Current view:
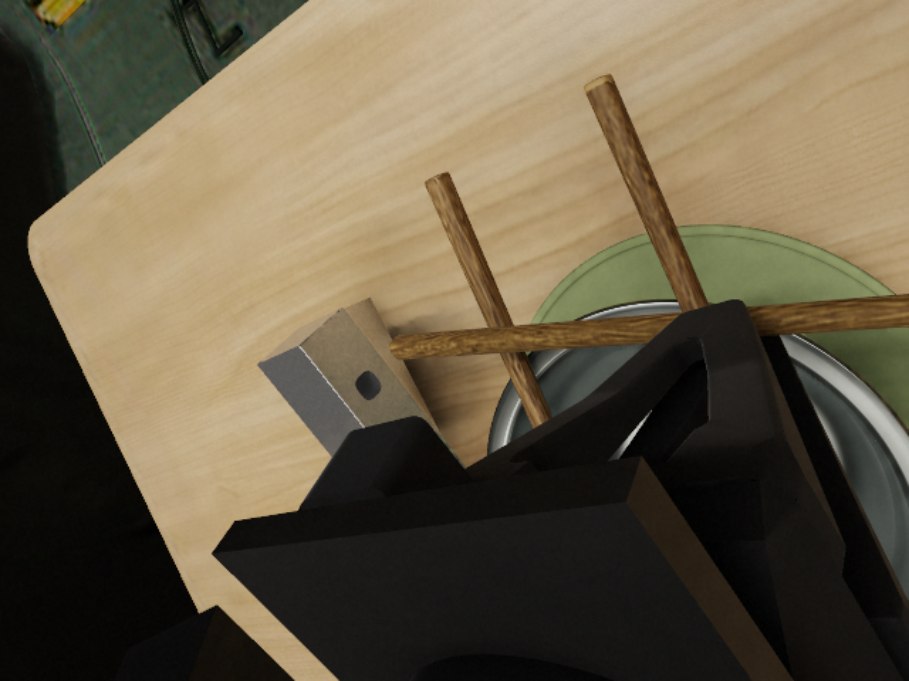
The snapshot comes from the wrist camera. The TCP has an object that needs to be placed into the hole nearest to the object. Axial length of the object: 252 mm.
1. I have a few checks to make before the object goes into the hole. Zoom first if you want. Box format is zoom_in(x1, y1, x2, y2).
zoom_in(310, 280, 470, 440)
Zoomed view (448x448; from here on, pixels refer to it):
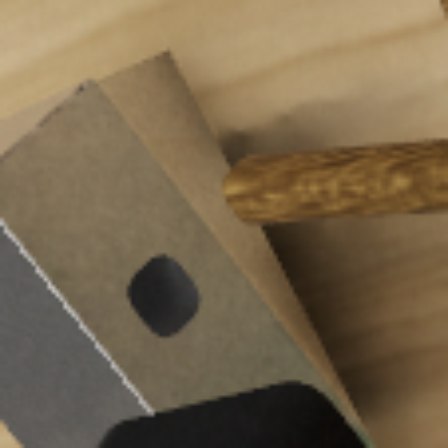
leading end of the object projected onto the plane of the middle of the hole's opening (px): (137, 232)
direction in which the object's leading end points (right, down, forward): [-0.59, 0.05, 0.81]
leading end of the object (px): (249, 189)
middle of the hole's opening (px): (164, 296)
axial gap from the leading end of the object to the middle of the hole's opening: 26 mm
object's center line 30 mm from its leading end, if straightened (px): (399, 133)
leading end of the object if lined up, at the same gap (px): (278, 258)
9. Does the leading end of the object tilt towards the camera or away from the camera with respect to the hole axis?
away
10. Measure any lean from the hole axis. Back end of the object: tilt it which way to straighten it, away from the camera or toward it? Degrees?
Away from the camera, 4°
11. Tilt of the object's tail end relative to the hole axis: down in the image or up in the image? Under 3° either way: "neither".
down
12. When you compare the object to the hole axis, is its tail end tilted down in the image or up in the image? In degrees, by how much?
down, 9°
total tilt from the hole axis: 10°
